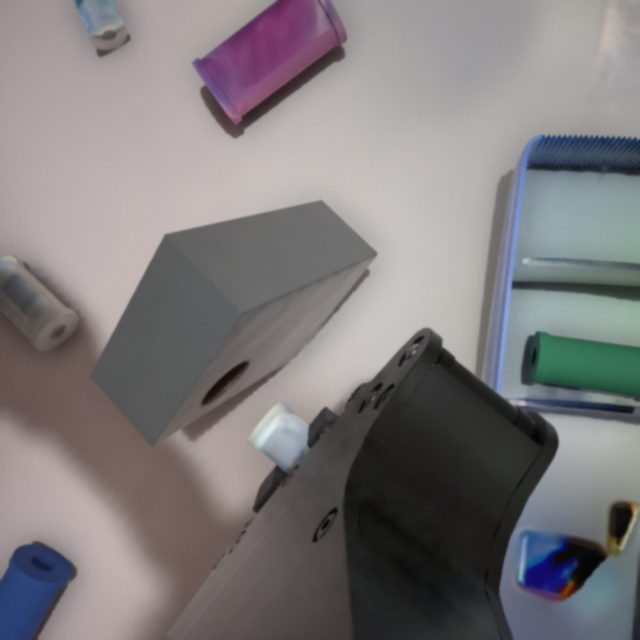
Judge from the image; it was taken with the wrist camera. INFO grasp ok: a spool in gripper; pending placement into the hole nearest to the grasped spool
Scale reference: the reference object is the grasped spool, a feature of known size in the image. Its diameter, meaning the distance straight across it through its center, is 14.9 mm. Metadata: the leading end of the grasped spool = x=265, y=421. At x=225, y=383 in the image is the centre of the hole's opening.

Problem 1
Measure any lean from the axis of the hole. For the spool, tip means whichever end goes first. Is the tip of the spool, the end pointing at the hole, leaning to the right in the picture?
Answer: No
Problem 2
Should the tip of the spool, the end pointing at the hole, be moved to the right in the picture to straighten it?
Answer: Yes
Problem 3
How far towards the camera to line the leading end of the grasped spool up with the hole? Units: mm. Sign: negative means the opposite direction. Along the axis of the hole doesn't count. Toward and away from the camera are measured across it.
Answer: 2
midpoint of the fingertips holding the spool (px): x=316, y=465
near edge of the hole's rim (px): x=220, y=378
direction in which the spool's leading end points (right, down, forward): [-0.77, -0.61, 0.16]
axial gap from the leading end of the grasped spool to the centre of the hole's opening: 15 mm
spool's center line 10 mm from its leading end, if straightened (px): x=289, y=447
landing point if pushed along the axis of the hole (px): x=228, y=382
